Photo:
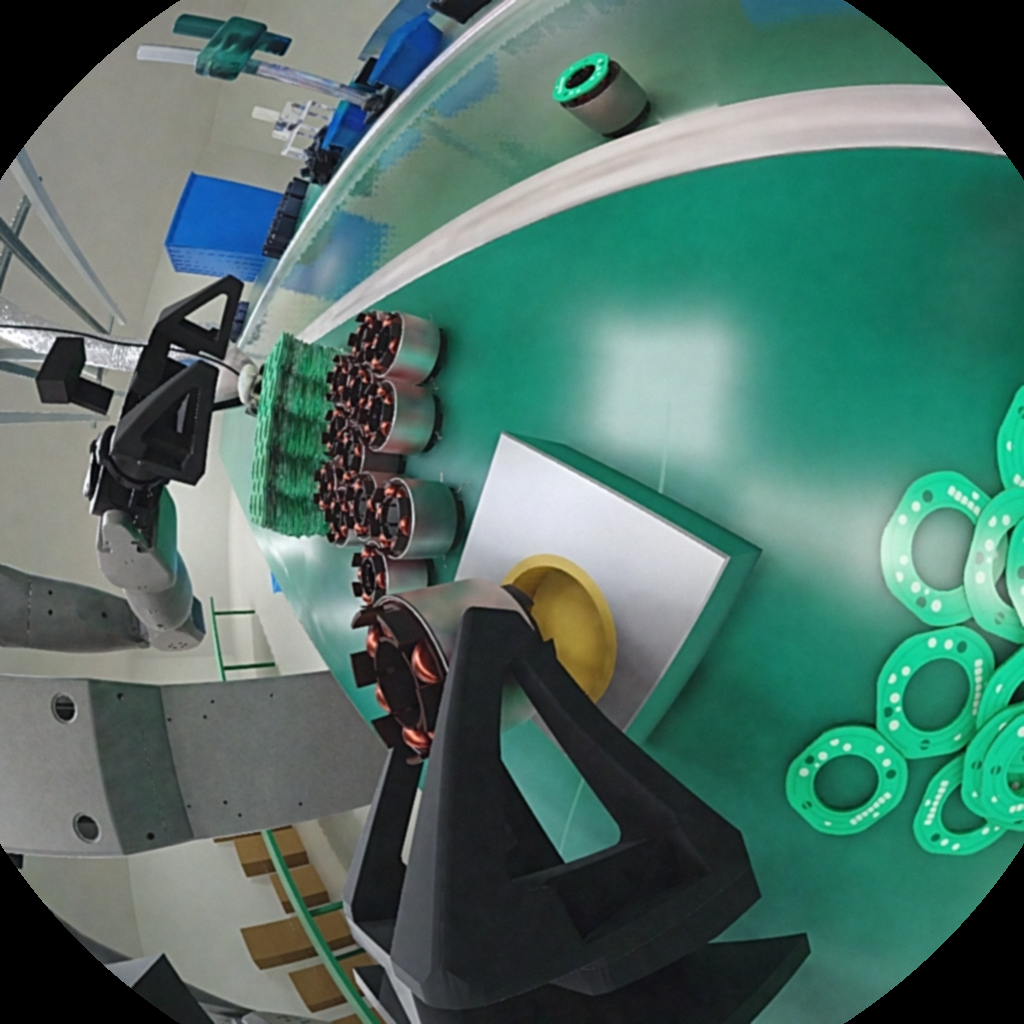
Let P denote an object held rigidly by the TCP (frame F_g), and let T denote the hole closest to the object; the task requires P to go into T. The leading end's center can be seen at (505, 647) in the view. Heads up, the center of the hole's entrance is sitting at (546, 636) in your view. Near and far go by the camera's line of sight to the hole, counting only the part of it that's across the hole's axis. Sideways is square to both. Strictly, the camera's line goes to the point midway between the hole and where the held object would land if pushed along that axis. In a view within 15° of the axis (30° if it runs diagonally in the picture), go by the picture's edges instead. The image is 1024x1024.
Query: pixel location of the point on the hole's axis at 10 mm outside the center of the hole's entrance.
(525, 642)

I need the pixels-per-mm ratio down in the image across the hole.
2.9

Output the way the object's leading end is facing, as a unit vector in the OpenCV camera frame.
[0.73, -0.07, 0.68]

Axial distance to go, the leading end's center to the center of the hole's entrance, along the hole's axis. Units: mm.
21.1 mm

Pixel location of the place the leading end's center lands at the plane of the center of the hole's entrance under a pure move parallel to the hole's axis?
(553, 635)

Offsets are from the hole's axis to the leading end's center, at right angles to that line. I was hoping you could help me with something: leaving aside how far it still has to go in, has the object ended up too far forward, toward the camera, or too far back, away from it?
forward

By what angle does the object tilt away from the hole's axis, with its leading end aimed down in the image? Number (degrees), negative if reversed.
-6

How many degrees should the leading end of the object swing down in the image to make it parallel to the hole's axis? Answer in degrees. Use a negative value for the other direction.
6

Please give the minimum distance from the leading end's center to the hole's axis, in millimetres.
3.2 mm
